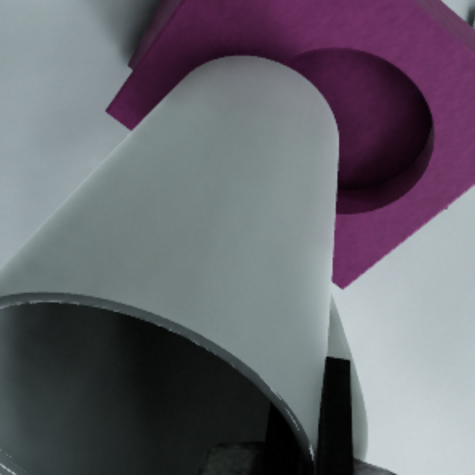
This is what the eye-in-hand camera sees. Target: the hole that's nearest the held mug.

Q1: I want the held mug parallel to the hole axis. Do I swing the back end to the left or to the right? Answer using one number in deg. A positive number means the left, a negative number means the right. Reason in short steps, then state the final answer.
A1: Leading end at [251, 136]
50 mm back along its center line: [216, 214]
If it were straight, that would be at [215, 208]
The difference has a component of 2.9 px to the right
At about 3.09 px/mm, that's 2.9 / 3.09 = 0.9 mm
Its back end leans asin(0.9 / 50) = 1° that way, so its leading end points to the left
So: +1

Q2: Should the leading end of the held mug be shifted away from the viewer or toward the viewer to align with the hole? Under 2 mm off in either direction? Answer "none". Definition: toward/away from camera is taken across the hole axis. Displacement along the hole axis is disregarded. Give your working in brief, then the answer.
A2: Leading end at [251, 136], hole at [337, 136]
Gap along the axis ≈ 4.5 mm
Pushed straight in, it lands at [253, 131]
Its miss has a component of 23.6 px away from the viewer
Scale that way ≈ 2.2 px/mm
Offset = 23.6 / 2.2 = 10.7 mm
So: toward

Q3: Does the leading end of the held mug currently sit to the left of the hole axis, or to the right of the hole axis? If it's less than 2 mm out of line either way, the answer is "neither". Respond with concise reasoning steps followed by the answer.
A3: Leading end at [251, 136], hole at [337, 136]
Gap along the axis ≈ 4.5 mm
Pushed straight in, it lands at [253, 131]
Its miss has a component of 80.5 px to the left
Scale that way ≈ 2.52 px/mm
Offset = 80.5 / 2.52 = 31.9 mm
So: left

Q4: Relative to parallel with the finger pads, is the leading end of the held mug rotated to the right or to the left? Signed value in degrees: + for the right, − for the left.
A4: +4

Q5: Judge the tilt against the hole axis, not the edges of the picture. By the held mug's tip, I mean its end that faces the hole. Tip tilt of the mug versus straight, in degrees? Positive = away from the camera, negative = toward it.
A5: -2°

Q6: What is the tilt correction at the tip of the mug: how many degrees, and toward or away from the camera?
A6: 2° away from the camera

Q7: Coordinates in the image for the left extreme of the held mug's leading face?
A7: [168, 107]

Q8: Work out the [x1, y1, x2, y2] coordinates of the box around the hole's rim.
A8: [246, 47, 434, 214]

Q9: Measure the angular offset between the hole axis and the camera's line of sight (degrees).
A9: 28°

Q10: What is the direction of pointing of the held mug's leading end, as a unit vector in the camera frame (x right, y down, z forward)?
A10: [0.20, -0.49, 0.85]
